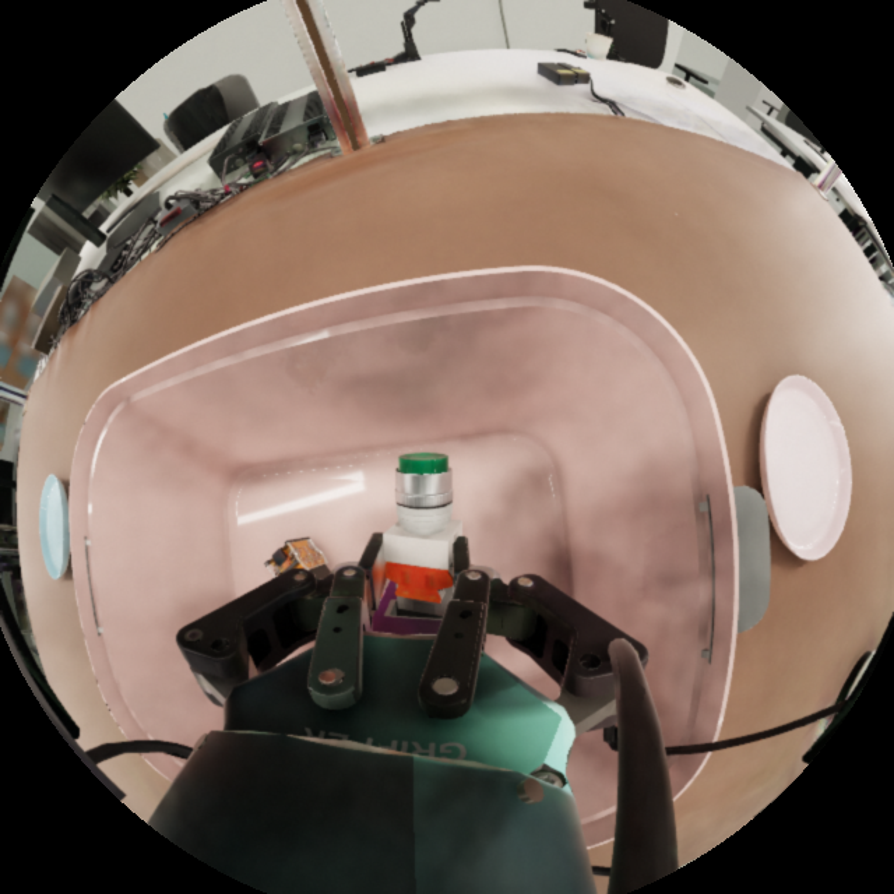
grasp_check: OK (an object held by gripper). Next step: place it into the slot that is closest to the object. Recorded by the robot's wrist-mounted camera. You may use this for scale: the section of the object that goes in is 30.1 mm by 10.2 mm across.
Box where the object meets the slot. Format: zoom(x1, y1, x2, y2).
zoom(300, 420, 530, 650)
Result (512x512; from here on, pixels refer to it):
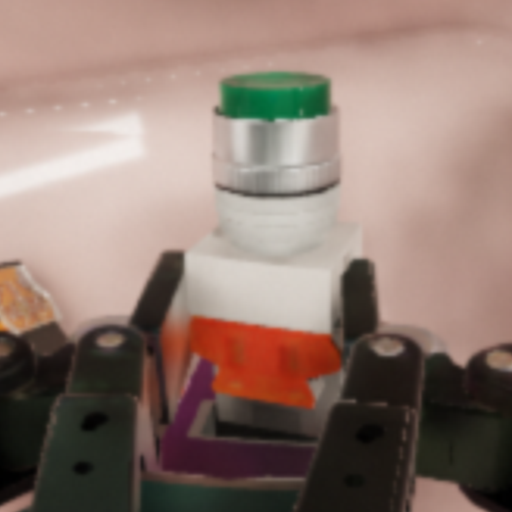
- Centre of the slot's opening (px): (277, 423)
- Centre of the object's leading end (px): (283, 419)
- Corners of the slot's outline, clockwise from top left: (212, 403), (351, 410), (348, 443), (199, 435)
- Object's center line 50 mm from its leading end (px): (278, 227)
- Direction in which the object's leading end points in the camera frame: [0.00, 0.99, 0.13]
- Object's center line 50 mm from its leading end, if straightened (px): (278, 225)
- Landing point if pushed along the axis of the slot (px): (284, 423)

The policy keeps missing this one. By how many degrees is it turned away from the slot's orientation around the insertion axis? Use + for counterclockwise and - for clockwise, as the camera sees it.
-11°

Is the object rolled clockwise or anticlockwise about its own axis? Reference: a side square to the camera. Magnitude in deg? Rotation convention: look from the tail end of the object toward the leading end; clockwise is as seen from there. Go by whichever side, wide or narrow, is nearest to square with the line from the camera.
Clockwise, 19 degrees

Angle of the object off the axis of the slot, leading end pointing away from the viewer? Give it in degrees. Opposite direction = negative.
1

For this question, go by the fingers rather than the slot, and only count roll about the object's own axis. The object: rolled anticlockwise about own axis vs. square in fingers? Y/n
No
